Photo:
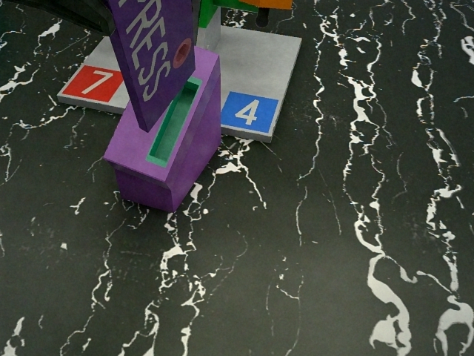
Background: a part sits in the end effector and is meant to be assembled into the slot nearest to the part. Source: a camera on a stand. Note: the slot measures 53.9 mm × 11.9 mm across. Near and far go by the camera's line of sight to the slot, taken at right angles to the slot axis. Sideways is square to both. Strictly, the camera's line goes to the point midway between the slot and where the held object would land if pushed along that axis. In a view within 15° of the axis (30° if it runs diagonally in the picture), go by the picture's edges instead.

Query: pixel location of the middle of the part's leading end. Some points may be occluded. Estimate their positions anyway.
(168, 98)

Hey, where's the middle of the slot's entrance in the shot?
(174, 119)

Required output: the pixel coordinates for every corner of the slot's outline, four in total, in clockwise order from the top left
(182, 78), (199, 85), (166, 161), (148, 154)

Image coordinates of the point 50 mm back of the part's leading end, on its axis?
(158, 45)

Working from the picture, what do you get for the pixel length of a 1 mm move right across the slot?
1.6

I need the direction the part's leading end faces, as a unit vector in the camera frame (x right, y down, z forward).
[-0.05, 0.33, 0.94]

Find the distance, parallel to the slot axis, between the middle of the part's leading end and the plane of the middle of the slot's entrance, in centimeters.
3.36 cm

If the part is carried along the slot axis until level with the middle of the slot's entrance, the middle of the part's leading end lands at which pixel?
(175, 117)

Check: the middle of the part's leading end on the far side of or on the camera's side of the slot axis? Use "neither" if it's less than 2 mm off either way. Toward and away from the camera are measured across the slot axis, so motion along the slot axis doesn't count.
neither

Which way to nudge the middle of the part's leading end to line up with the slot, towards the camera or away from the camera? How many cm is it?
towards, 0.14 cm

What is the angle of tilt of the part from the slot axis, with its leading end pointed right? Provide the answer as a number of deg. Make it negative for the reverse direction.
-5

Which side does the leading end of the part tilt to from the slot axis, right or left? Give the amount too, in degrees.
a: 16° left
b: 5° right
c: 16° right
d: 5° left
d

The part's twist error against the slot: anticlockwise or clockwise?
The twist error is clockwise.

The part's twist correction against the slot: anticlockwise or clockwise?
The twist correction is anticlockwise.

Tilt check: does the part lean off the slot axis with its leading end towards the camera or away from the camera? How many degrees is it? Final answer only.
towards, 7°
